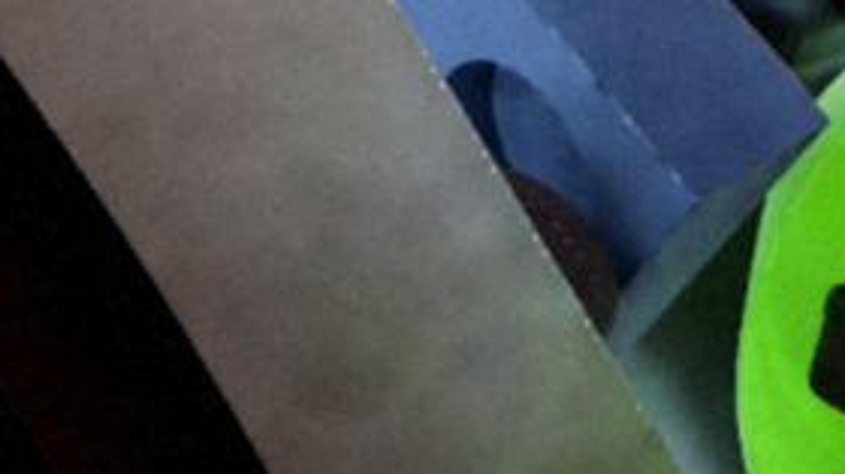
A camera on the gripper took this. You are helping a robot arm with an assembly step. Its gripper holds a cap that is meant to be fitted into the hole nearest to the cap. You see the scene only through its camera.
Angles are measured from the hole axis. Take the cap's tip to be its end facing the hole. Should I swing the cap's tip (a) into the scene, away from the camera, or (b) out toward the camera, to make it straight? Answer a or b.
b
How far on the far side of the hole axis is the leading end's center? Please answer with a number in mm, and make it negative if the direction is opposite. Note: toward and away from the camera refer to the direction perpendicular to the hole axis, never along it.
-3
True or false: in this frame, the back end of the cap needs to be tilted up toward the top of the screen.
True
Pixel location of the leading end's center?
[518, 265]
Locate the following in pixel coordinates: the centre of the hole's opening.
[510, 168]
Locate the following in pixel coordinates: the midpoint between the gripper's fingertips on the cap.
[448, 311]
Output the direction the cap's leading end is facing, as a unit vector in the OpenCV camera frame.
[0.50, -0.50, 0.71]
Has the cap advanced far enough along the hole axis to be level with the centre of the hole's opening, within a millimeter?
No
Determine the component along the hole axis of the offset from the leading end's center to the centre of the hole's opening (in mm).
9 mm
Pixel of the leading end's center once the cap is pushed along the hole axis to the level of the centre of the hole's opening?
[561, 240]
